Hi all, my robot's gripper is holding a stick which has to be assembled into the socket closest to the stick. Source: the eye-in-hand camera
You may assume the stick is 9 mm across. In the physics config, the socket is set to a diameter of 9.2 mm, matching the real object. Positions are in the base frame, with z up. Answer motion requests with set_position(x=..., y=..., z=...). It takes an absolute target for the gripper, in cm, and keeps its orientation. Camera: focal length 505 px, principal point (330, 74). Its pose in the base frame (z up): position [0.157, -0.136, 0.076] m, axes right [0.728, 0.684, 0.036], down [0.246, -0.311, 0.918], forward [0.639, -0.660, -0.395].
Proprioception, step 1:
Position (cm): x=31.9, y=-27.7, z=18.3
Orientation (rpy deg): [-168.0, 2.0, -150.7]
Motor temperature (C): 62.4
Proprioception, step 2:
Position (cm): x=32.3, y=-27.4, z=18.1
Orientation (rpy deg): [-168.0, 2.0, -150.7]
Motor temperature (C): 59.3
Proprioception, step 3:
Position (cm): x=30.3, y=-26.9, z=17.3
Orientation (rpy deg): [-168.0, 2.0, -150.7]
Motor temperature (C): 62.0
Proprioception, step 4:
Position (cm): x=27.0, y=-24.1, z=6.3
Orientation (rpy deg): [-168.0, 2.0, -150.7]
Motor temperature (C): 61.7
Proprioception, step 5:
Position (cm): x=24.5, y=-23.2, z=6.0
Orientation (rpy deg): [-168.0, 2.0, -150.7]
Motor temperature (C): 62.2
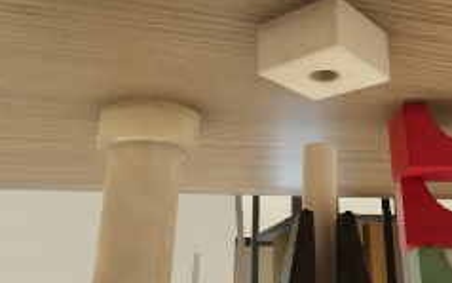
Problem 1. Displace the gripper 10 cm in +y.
set_position(x=24.5, y=-13.2, z=6.0)
